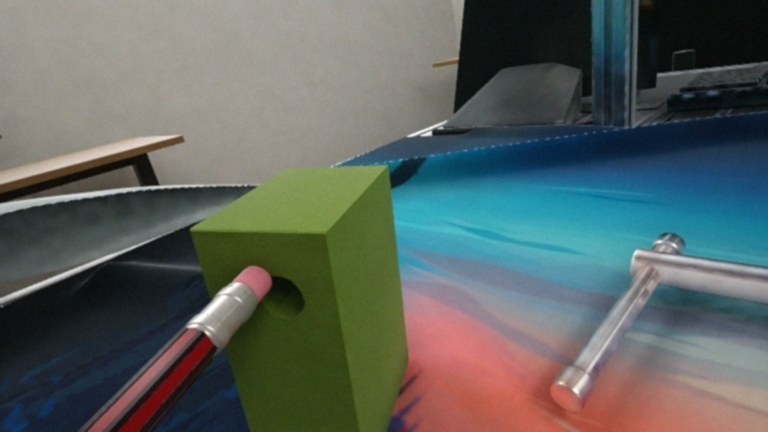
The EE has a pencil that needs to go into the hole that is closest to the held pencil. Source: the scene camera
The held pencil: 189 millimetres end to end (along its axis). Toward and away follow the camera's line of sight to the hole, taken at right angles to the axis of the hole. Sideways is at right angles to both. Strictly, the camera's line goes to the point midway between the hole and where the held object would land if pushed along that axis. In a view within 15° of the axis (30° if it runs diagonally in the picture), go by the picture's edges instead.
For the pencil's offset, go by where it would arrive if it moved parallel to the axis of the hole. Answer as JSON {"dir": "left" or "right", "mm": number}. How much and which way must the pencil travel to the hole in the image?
{"dir": "right", "mm": 6.9}

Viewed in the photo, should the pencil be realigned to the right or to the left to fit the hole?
Right

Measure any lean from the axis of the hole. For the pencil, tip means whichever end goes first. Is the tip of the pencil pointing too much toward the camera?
Yes

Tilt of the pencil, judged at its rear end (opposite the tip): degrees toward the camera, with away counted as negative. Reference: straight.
-1.9°

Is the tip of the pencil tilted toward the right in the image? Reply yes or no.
no

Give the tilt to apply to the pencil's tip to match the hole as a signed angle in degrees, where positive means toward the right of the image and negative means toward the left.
+2.2°

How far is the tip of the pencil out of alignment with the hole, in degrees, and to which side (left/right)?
2.2 degrees, left

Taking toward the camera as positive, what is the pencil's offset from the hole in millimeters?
0.9 mm

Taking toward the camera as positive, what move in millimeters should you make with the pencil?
-0.9 mm

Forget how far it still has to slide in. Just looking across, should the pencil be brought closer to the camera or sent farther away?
farther away
